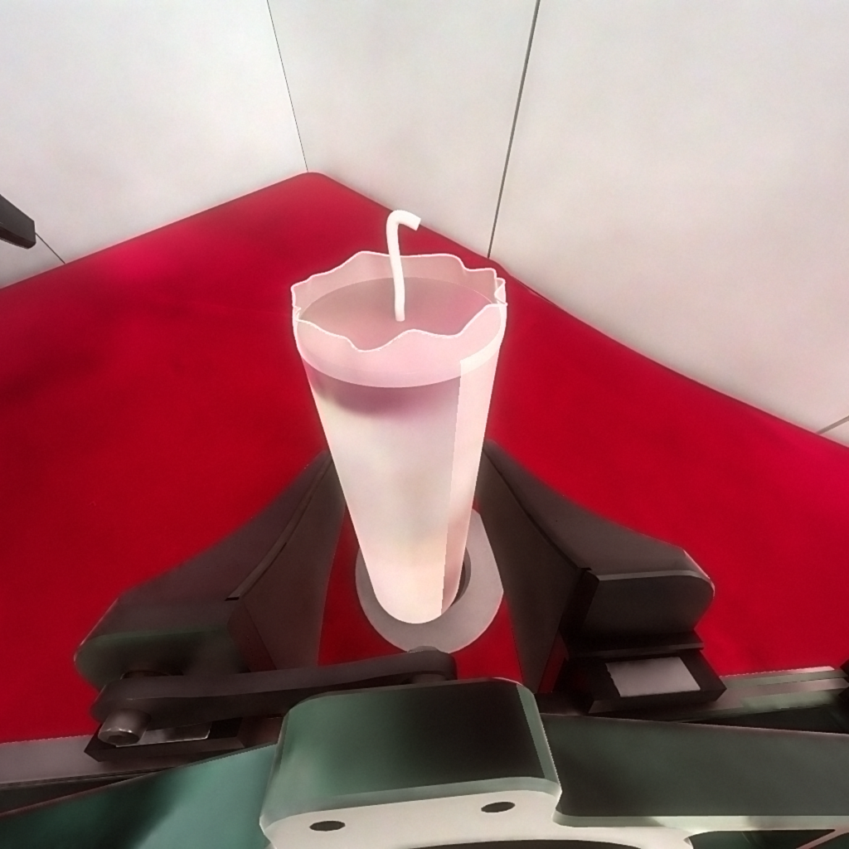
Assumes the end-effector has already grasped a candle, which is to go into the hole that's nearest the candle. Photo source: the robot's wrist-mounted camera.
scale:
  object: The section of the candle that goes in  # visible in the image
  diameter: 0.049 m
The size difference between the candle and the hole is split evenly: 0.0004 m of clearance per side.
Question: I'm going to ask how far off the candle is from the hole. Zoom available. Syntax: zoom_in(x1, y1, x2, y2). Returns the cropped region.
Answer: zoom_in(120, 290, 570, 740)
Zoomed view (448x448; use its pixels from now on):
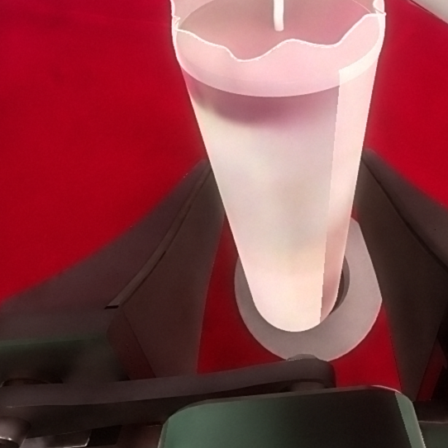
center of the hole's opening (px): (309, 273)
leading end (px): (294, 284)
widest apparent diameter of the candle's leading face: 88 px
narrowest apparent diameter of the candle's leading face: 85 px
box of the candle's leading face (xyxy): [252, 244, 337, 332]
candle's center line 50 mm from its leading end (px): (292, 241)
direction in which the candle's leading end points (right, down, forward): [0.00, 0.72, 0.70]
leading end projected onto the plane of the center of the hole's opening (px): (294, 286)

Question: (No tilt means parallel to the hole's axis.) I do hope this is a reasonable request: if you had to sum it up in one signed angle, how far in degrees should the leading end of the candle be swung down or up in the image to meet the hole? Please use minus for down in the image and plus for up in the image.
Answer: +14°

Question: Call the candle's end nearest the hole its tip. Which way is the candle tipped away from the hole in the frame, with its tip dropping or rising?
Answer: dropping

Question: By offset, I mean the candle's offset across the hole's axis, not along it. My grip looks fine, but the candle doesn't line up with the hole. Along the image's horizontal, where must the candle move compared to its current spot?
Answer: To the right of it.

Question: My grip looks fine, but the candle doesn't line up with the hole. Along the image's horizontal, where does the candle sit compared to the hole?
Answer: To the left of it.

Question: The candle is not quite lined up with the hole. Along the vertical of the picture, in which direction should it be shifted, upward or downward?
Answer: Upward

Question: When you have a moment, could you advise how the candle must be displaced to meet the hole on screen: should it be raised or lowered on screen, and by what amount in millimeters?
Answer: Raised, 7.4 mm

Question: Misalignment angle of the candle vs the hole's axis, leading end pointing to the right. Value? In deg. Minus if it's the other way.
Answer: 1
